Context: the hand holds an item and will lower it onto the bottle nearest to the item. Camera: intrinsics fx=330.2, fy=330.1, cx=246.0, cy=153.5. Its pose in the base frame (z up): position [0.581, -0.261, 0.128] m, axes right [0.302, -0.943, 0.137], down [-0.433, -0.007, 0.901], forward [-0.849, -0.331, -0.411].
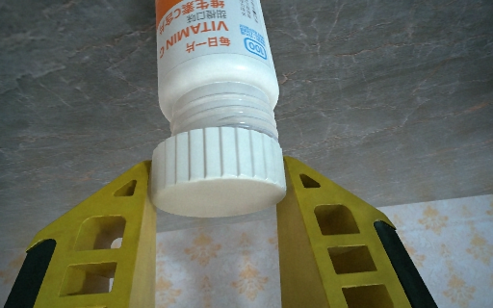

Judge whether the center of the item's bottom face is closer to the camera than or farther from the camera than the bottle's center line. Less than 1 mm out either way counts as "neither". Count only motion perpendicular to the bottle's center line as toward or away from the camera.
Closer
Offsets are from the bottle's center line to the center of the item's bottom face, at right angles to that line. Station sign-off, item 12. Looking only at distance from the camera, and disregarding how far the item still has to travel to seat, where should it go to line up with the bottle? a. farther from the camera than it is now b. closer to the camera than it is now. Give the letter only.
a
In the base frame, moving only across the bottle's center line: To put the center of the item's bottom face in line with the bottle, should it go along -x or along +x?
-x
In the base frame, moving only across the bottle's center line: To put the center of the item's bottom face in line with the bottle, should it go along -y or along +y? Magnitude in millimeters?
-y, 3.7 mm
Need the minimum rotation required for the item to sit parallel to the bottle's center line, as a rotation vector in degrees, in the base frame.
[3, 1, 0]
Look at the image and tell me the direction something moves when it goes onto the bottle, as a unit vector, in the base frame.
[0.00, 0.00, -1.00]
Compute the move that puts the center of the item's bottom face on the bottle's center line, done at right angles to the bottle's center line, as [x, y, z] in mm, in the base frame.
[-2.2, -3.7, 0.0]
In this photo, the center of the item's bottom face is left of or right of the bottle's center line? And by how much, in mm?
Left, 3.0 mm
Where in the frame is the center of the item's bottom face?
(218, 157)
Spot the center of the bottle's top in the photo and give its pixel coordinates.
(226, 153)
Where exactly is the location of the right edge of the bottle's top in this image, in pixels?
(279, 147)
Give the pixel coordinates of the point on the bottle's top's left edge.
(173, 160)
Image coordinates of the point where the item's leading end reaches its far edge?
(221, 179)
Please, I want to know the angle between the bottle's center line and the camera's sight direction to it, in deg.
65 deg
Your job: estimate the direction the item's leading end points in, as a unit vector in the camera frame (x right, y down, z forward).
[-0.08, -0.91, 0.41]
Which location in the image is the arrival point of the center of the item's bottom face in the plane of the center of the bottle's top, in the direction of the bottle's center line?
(217, 150)
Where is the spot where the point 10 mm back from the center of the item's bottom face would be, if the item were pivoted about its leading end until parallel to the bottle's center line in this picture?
(221, 186)
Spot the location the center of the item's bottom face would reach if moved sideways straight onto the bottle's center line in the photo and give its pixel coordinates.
(227, 160)
